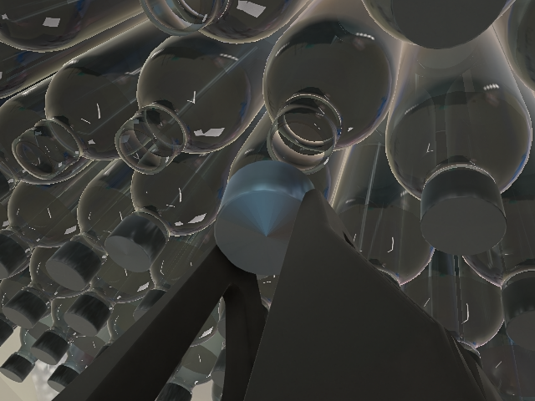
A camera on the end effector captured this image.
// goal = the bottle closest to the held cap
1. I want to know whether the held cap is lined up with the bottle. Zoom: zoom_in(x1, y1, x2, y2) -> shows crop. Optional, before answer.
zoom_in(170, 50, 410, 290)
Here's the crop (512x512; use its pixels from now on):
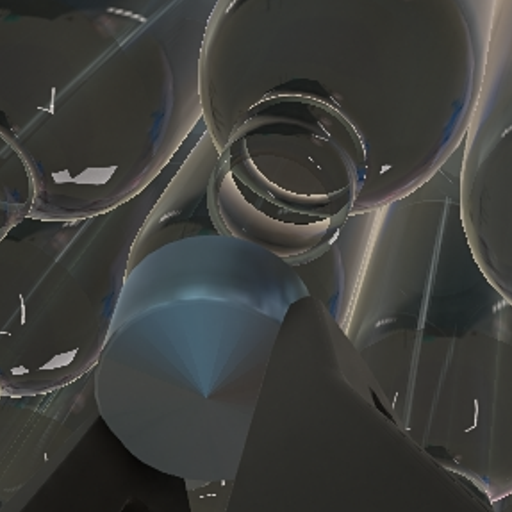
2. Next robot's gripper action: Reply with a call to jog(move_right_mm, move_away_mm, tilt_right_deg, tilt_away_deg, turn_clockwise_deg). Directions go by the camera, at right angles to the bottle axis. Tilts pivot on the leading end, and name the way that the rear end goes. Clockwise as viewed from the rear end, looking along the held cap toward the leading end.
jog(0.3, 2.3, -10, 12, 0)
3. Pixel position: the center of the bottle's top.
x=273, y=208
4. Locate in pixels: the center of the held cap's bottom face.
x=214, y=326
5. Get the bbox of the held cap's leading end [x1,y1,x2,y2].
[115, 234, 315, 407]
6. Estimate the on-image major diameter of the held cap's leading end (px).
200 px
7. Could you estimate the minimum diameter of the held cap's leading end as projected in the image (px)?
170 px
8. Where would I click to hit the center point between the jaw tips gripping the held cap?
x=230, y=381
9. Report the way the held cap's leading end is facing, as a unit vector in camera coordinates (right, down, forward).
[0.07, -0.51, 0.85]
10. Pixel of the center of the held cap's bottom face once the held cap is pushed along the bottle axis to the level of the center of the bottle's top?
x=276, y=197
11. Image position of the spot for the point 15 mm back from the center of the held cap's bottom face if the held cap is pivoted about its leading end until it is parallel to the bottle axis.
x=180, y=398
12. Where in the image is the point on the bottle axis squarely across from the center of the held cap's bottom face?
x=211, y=337
